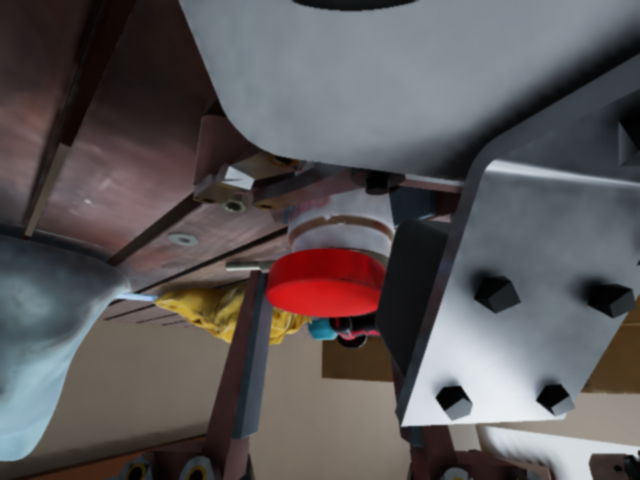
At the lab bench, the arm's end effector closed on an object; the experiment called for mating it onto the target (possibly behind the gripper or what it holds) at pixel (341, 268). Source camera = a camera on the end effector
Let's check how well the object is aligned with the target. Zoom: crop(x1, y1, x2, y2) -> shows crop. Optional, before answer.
crop(200, 150, 440, 390)
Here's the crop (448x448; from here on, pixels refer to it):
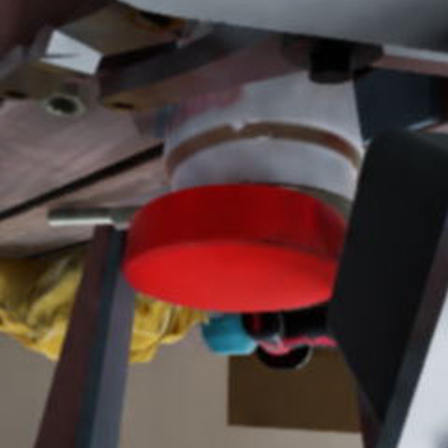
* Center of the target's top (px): (263, 221)
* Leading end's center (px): (237, 236)
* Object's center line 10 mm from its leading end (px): (237, 273)
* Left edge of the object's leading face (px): (132, 236)
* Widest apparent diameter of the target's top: 189 px
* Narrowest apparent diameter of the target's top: 64 px
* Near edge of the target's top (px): (265, 183)
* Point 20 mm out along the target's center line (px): (266, 296)
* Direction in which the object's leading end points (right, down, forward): [0.02, -0.85, 0.53]
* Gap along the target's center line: 5.5 mm
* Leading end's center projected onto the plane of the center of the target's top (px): (237, 216)
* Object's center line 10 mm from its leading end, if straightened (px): (237, 274)

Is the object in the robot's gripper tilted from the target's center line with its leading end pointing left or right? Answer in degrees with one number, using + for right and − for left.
1

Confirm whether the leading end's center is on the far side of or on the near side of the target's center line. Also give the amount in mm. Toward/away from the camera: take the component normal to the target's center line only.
4.6 mm to the near side

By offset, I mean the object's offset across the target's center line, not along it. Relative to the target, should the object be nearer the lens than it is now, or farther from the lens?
Farther

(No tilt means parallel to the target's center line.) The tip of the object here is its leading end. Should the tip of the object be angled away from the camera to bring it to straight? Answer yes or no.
no
